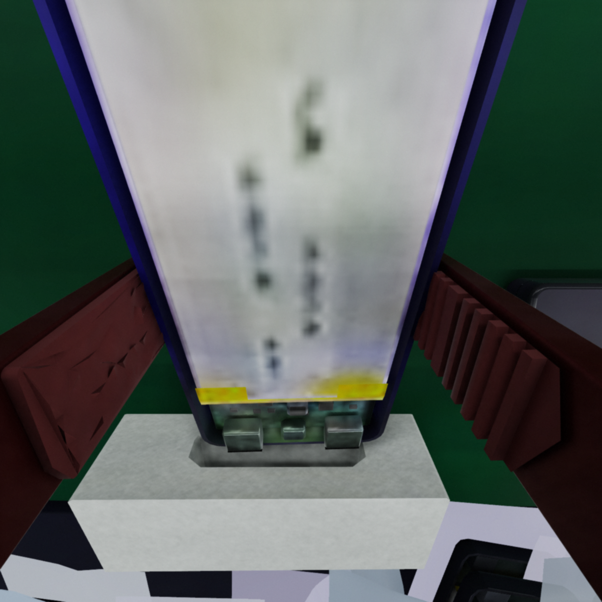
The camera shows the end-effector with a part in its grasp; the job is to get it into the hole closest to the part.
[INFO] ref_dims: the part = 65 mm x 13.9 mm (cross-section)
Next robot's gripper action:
Tilt the part's back end 11.9° away from the viewer, pivoting on its leading end. Move the part 6.0 mm to the left and 1.6 mm toward the viewer. Then push it straight in.
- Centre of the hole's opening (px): [278, 448]
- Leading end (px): [293, 435]
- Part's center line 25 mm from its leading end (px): [292, 396]
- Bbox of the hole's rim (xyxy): [189, 432, 365, 467]
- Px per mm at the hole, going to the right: 2.6
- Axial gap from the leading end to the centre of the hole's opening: 5.2 mm
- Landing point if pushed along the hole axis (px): [293, 444]
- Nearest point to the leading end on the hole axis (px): [277, 439]
